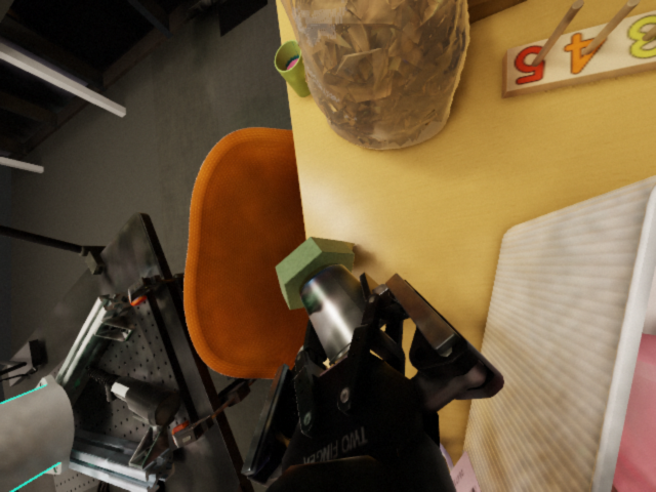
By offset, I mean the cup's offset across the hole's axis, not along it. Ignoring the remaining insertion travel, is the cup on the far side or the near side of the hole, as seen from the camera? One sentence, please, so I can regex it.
It is on the near side.
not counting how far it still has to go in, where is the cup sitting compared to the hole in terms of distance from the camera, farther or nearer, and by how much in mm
nearer, 18.7 mm
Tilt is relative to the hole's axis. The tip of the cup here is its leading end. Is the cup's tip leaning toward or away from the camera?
It's leaning toward the camera.
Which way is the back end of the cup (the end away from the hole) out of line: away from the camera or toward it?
Away from the camera
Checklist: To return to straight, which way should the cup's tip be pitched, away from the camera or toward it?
The tip should be pitched 10° away from the camera.
